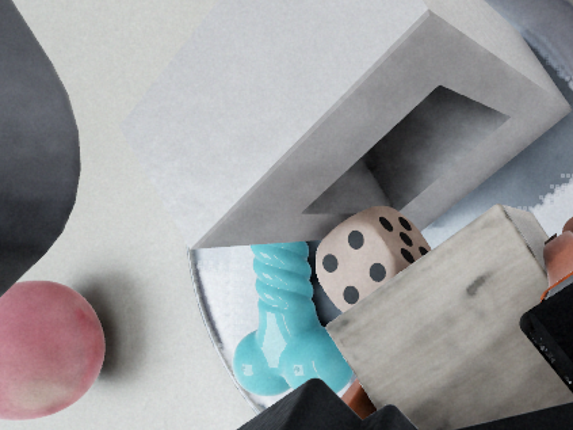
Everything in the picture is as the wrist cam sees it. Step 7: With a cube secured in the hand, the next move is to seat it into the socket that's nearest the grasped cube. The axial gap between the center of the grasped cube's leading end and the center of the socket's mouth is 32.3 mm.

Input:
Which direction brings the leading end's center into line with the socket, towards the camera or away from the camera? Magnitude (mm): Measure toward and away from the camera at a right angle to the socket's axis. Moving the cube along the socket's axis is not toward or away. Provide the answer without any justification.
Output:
Away, 18 mm
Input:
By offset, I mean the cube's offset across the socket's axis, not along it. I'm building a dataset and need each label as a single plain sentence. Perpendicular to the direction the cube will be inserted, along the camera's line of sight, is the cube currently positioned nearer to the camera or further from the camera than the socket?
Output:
It is positioned nearer to the camera.
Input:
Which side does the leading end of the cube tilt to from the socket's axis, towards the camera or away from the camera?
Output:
Towards
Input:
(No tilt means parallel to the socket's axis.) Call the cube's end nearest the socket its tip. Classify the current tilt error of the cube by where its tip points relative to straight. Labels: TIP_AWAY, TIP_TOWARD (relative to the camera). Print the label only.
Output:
TIP_TOWARD
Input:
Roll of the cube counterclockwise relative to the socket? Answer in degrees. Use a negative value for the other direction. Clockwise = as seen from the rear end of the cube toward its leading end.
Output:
-9
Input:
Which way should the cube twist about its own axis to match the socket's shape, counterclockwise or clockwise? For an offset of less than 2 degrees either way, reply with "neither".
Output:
Counterclockwise
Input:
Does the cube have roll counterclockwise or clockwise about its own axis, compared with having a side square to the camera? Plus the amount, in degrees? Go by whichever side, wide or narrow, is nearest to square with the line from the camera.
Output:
Counterclockwise, 16 degrees
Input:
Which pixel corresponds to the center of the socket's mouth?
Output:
(413, 161)
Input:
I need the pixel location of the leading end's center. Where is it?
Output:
(439, 262)
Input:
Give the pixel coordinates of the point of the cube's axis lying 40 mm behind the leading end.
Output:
(526, 396)
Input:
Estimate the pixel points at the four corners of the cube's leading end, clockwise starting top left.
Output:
(322, 326), (498, 201), (532, 211), (400, 303)
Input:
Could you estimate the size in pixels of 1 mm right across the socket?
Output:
3.5
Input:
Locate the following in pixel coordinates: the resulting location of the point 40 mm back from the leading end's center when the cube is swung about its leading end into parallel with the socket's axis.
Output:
(526, 398)
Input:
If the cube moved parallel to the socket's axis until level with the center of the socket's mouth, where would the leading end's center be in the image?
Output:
(373, 158)
